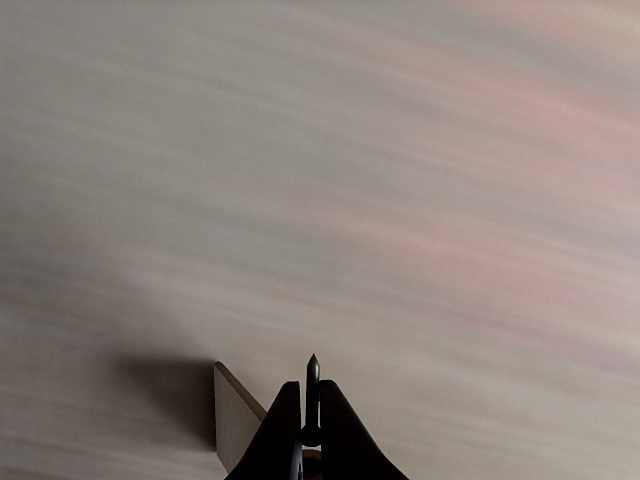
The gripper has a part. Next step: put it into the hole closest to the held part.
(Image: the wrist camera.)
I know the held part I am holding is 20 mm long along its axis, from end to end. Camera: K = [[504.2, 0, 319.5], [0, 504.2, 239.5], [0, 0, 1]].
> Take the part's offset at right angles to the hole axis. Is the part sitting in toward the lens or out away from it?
in
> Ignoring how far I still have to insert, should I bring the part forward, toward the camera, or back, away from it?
I should bring it back.
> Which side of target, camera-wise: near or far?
Near.
